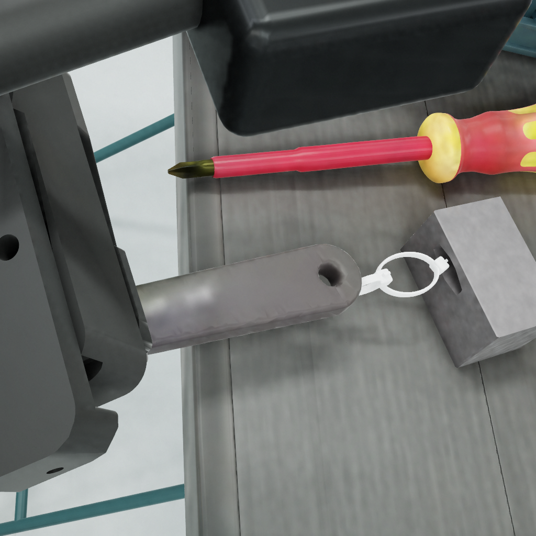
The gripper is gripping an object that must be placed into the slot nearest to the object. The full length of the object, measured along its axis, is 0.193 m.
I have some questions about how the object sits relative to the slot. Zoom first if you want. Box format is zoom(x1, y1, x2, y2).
zoom(320, 140, 530, 350)
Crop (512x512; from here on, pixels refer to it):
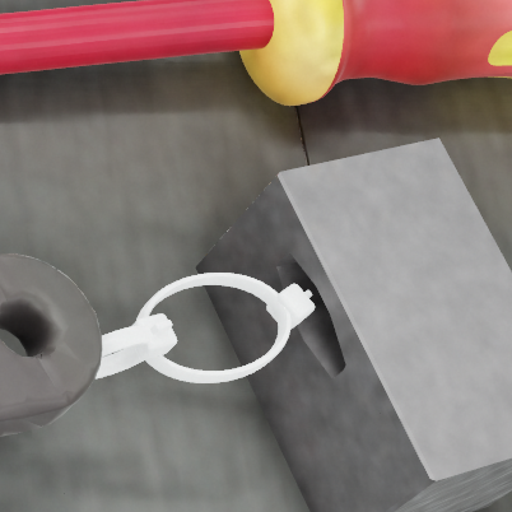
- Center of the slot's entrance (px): (310, 315)
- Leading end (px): (311, 303)
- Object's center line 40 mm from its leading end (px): (65, 361)
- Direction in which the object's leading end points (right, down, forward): [0.88, -0.19, 0.44]
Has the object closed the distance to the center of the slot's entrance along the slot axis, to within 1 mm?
Yes
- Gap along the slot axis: 0.000 m
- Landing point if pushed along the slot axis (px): (311, 303)
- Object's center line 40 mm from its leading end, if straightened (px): (60, 365)
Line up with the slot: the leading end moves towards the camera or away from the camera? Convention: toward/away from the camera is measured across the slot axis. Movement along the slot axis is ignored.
Away
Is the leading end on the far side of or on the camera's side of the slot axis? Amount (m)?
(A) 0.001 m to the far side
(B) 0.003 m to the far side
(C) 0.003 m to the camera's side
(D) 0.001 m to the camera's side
D
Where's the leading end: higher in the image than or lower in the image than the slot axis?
Higher
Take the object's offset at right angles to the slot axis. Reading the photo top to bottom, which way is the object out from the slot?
Toward the top
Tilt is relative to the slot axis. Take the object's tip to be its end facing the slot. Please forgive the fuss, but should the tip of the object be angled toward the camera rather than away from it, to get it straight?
Yes
